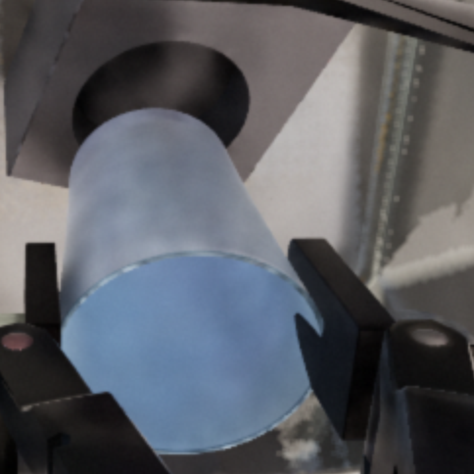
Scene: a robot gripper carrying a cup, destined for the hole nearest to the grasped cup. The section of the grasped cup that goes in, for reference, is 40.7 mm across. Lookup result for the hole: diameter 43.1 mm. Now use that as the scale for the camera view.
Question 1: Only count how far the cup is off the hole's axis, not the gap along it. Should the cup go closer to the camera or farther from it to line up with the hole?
Closer
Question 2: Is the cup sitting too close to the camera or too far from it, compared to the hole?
Too far
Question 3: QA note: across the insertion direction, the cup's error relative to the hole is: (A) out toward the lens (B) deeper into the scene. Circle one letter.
B
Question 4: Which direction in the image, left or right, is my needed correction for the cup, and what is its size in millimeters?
Right, 5.9 mm
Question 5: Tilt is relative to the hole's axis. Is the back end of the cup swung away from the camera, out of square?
No
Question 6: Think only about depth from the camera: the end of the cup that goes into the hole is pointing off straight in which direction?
Away from the camera
